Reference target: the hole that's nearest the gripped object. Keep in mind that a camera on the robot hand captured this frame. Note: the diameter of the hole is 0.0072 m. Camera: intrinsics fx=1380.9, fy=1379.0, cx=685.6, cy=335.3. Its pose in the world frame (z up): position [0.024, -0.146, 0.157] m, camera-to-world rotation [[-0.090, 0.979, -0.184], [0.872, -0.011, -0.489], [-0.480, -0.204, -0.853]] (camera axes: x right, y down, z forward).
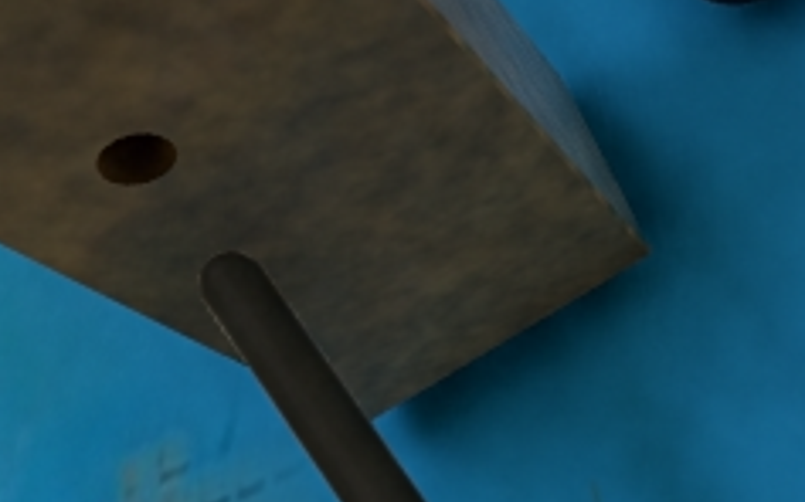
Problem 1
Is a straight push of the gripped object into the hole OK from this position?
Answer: No. Tilt the gripped object's rear end 14 degrees to the left and 9 degrees nearer to the camera, pivoting on its leading end. Shift the gripped object 0.0039 m to the left and 0.0064 m nearer to the camera. Then push it straight in.

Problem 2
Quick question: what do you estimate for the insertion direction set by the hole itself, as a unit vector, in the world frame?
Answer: [-0.83, -0.56, 0.00]

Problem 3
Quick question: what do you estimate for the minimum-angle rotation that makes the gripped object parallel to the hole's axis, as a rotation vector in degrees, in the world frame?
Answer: [9, -13, -5]

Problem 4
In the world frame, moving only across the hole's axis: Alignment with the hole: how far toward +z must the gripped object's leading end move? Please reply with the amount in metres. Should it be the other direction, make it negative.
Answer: 0.0074
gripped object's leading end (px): [216, 258]
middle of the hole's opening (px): [137, 159]
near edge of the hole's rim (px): [128, 135]
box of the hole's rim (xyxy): [96, 133, 177, 185]
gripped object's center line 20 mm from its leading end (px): [329, 423]
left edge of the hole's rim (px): [97, 170]
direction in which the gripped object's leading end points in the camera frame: [-0.60, -0.78, 0.21]
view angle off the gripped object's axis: 64 degrees
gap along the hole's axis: 0.0087 m
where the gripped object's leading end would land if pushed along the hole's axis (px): [192, 189]
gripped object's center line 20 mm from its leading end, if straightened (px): [276, 432]
